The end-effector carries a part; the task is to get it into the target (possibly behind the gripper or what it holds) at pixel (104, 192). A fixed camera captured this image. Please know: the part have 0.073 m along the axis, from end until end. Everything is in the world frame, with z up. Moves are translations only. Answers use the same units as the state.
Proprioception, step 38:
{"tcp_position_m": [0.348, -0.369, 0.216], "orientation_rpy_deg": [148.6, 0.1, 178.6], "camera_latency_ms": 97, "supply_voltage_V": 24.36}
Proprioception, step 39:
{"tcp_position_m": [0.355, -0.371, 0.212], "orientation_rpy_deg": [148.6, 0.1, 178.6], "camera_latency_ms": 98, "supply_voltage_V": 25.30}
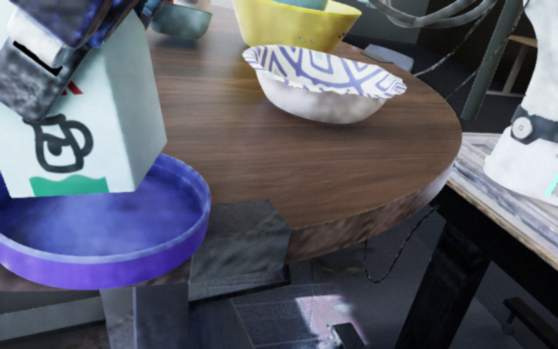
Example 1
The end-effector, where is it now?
[0.355, -0.371, 0.212]

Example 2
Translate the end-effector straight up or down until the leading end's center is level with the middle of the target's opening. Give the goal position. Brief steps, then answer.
Now at [0.355, -0.371, 0.212]
Move by [0.000, 0.000, -0.009]
x: 0.355 + 0.000 = 0.355
y: -0.371 + 0.000 = -0.371
z: 0.212 - 0.009 = 0.203
=> [0.355, -0.371, 0.203]

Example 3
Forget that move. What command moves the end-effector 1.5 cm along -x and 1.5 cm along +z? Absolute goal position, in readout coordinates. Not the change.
[0.340, -0.371, 0.227]

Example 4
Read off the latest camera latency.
98 ms
